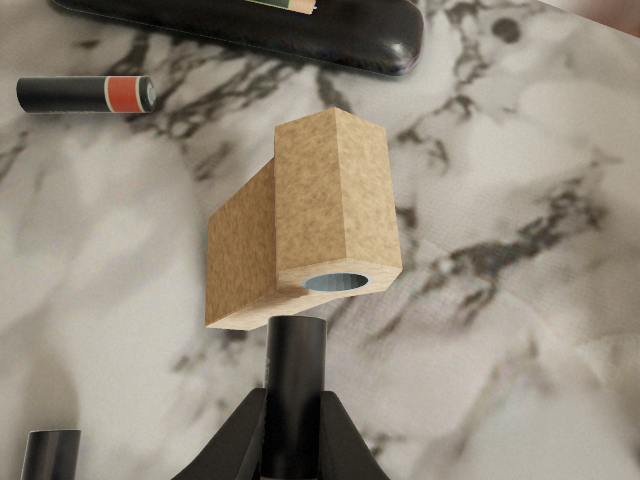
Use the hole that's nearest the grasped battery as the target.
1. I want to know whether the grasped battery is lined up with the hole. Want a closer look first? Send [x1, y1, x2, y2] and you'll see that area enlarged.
[150, 160, 470, 480]
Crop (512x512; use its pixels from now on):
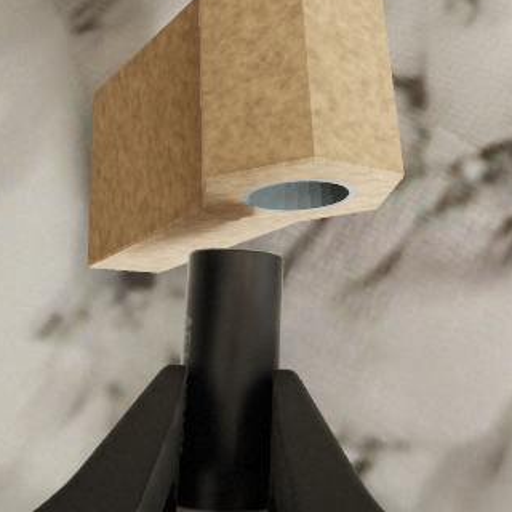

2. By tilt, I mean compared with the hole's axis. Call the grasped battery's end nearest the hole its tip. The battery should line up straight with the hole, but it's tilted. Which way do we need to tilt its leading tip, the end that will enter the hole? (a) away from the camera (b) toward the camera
a

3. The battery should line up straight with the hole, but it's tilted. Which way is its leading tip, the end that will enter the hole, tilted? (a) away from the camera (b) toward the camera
b

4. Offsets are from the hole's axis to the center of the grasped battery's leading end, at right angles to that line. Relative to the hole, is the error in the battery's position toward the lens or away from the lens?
Away from the lens

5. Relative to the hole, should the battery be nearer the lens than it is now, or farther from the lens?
Nearer

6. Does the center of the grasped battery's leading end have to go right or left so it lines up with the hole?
Right

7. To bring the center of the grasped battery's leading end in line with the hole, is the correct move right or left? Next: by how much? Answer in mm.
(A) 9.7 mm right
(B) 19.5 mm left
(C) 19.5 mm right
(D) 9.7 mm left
A
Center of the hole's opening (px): (298, 196)
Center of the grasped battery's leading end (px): (236, 253)
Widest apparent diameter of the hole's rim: 103 px
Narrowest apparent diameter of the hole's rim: 29 px
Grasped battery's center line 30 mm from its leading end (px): (224, 474)
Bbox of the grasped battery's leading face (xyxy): [188, 247, 283, 259]
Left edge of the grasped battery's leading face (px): (188, 251)
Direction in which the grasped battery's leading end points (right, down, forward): [0.04, -0.96, 0.28]
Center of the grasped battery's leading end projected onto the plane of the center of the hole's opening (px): (234, 203)
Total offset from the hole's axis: 9.8 mm
